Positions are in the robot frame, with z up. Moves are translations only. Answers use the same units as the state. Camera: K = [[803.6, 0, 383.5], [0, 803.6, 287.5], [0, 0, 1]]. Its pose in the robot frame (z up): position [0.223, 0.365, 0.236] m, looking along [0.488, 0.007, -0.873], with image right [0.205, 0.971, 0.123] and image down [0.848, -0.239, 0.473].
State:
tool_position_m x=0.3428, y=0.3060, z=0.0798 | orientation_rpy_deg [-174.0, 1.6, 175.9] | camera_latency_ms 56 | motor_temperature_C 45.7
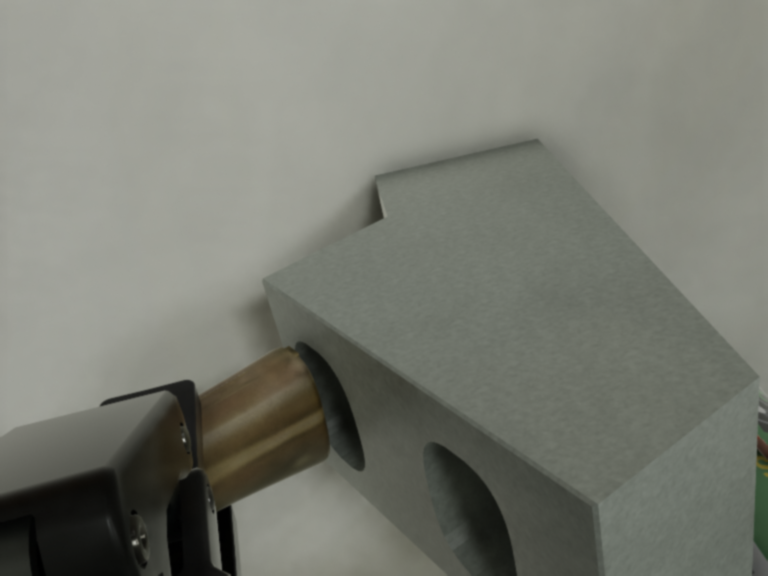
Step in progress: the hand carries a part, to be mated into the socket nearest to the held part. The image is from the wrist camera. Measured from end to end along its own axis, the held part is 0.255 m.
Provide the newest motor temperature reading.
45.7 C
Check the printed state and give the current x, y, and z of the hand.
x=0.3428, y=0.3060, z=0.0798
